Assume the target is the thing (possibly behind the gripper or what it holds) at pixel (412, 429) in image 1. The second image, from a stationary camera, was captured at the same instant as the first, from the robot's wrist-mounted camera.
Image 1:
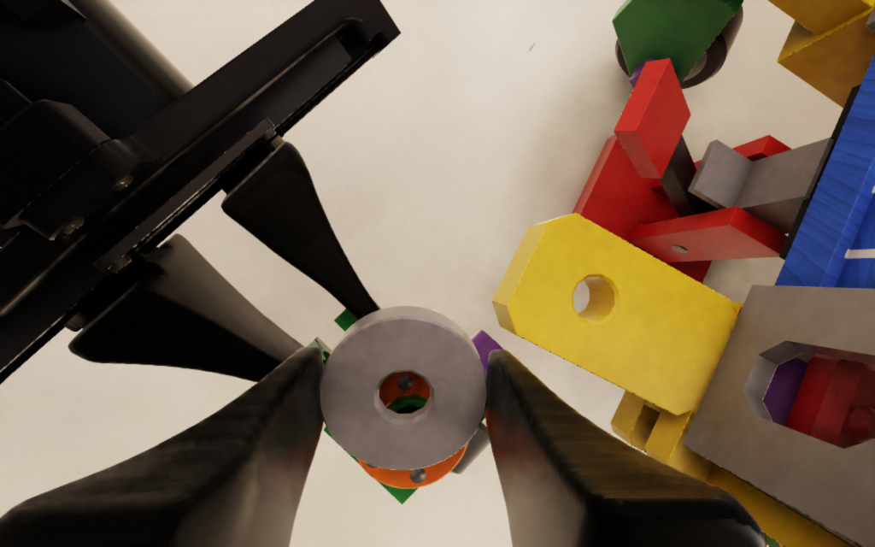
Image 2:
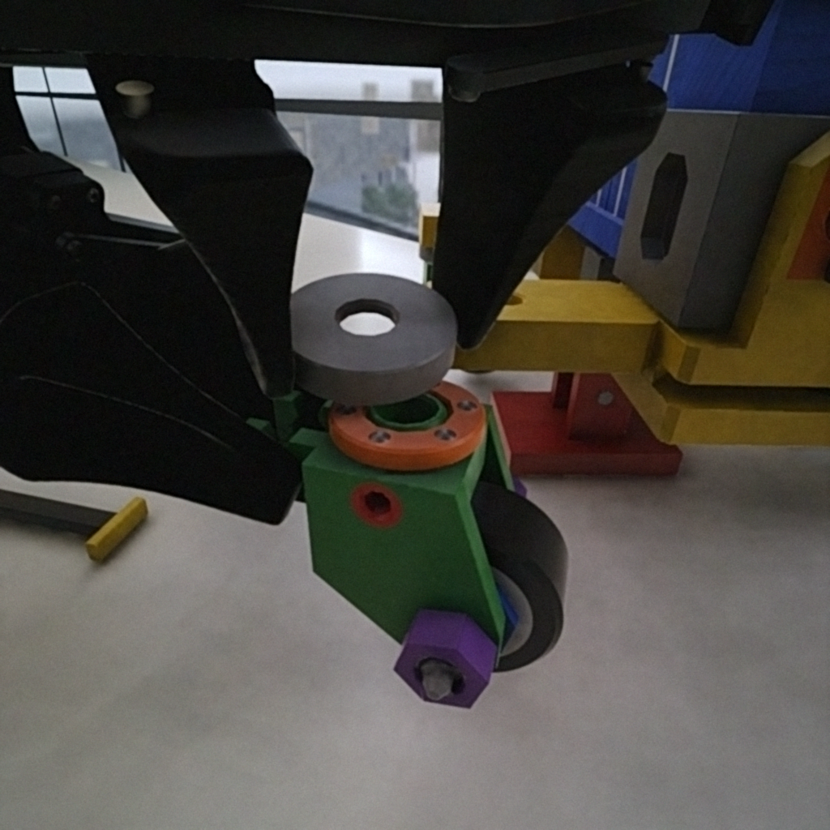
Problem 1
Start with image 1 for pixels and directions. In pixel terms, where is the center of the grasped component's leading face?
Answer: (405, 379)
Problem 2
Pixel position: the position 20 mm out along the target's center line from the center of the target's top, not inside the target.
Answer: (417, 458)
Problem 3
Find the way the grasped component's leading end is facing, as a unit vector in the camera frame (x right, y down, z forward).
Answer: [-0.06, -0.21, 0.98]
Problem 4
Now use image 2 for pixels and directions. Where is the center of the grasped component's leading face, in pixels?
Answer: (367, 348)
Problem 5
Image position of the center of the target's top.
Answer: (407, 404)
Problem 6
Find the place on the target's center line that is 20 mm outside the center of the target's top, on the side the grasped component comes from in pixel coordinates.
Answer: (408, 330)
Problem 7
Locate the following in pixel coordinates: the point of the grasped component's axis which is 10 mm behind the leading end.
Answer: (367, 317)
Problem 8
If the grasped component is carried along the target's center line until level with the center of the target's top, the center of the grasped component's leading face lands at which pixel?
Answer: (368, 377)
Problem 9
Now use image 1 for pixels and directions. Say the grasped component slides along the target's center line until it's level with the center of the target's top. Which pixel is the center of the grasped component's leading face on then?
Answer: (403, 372)
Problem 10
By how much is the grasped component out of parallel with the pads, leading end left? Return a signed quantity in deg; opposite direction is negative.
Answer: 0
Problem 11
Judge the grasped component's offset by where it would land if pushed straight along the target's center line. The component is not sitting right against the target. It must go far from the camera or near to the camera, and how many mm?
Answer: Far from the camera, by 18.8 mm.
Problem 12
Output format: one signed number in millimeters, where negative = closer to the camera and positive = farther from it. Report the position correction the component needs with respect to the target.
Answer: 18.8
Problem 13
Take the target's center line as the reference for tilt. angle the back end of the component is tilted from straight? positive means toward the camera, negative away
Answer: -12°
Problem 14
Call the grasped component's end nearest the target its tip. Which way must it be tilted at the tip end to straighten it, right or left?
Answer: left
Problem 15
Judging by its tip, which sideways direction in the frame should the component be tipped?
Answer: Left
